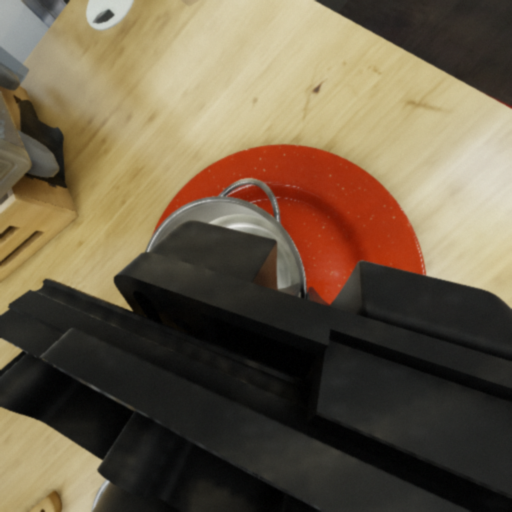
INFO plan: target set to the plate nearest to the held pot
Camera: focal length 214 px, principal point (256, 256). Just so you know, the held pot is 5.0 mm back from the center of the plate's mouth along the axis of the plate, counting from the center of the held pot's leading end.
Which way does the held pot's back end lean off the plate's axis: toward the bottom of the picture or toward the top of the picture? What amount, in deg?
down, 6°
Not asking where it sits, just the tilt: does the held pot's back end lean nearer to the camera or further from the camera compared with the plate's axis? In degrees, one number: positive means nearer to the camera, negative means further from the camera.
-2
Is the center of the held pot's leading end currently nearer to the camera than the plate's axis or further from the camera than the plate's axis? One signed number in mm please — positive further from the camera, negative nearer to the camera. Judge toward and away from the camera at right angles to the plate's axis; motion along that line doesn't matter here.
+17
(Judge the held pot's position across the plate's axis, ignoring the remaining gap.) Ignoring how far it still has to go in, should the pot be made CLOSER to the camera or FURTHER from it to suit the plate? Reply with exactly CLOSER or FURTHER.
CLOSER
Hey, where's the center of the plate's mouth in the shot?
(261, 279)
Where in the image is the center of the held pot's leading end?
(241, 279)
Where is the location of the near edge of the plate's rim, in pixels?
(420, 282)
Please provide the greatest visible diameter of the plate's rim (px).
280 px
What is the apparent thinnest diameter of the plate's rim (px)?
270 px
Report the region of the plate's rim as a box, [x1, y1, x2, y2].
[147, 150, 419, 429]
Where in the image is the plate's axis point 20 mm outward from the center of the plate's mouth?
(256, 279)
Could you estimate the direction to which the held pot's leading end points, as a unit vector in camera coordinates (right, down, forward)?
[0.29, 0.01, 0.96]
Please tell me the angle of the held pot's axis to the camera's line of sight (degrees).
21°
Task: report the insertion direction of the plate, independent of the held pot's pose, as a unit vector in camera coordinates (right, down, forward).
[0.25, 0.11, 0.96]
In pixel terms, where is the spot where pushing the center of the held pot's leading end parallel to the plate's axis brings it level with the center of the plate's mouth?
(243, 279)
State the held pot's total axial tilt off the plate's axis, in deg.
6°
